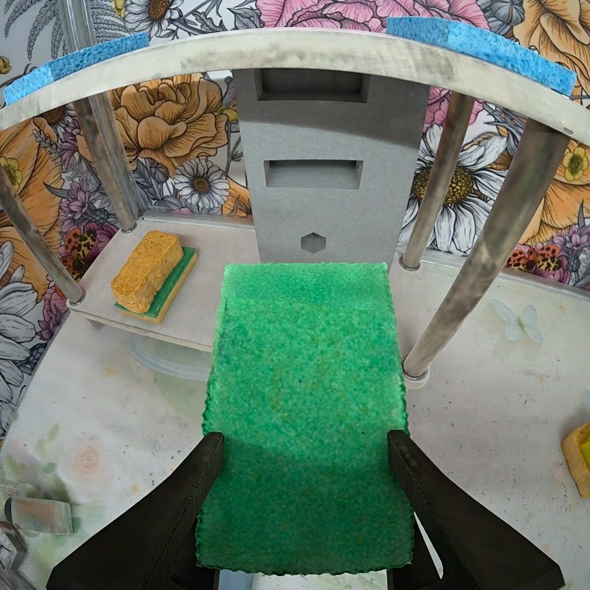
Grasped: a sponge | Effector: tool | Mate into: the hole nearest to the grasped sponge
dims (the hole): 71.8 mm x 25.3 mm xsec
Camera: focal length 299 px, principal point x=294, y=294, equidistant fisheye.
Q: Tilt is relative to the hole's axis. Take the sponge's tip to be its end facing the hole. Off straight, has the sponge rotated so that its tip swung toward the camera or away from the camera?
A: Toward the camera
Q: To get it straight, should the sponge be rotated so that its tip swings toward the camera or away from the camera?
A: Away from the camera
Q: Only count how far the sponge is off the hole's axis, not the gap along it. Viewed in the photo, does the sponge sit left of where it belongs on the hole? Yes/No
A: Yes
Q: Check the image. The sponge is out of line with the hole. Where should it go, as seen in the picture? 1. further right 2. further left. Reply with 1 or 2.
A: 1
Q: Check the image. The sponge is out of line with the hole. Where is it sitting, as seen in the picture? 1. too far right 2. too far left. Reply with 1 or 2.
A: 2
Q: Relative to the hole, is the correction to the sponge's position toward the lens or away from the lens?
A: Away from the lens
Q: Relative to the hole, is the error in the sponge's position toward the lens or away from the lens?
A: Toward the lens
